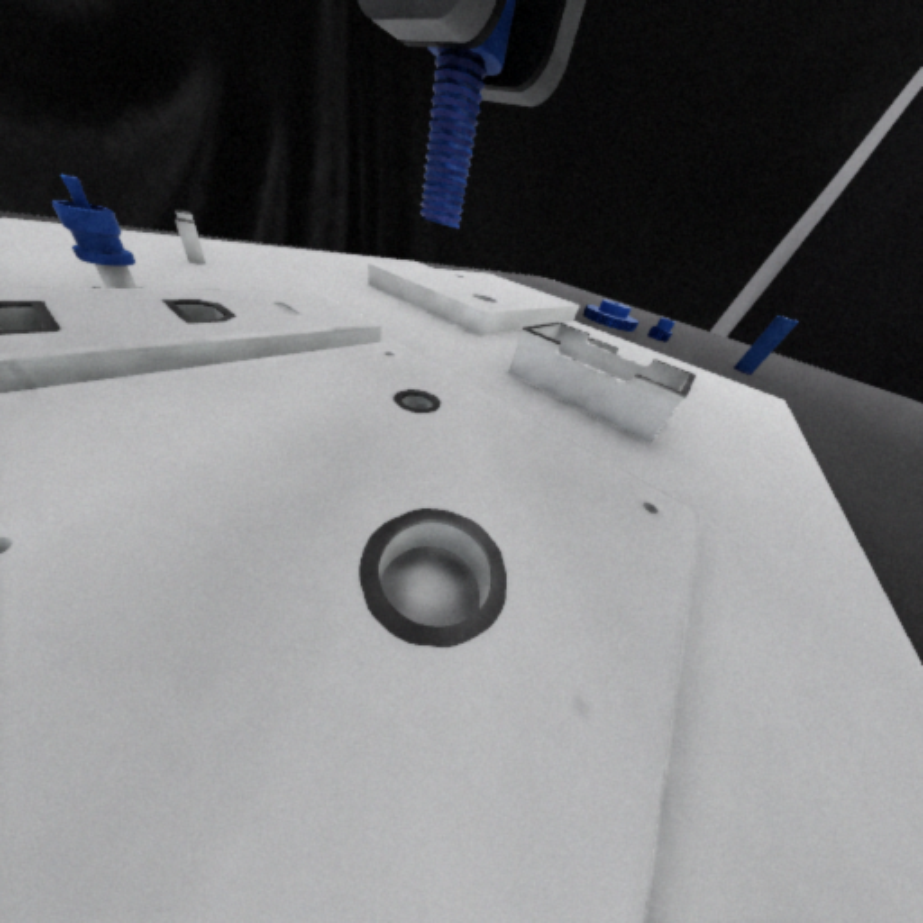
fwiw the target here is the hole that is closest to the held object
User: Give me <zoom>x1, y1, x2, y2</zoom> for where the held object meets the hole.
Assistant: <zoom>200, 0, 710, 510</zoom>
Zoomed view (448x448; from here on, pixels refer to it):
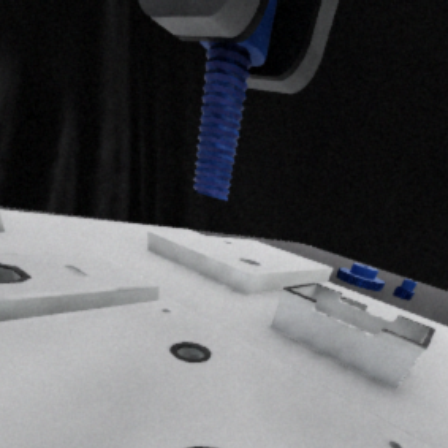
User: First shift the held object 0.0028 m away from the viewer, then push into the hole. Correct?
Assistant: No. That move goes the wrong way. Move the held object 0.0028 m toward the viewer. Then push it straight in.
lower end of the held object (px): x=210, y=195
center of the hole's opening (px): x=191, y=351
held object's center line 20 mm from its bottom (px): x=230, y=53
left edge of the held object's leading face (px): x=192, y=190
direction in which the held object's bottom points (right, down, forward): [-0.22, 0.74, 0.64]
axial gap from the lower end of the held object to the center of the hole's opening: 0.0386 m
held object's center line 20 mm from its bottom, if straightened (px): x=228, y=53
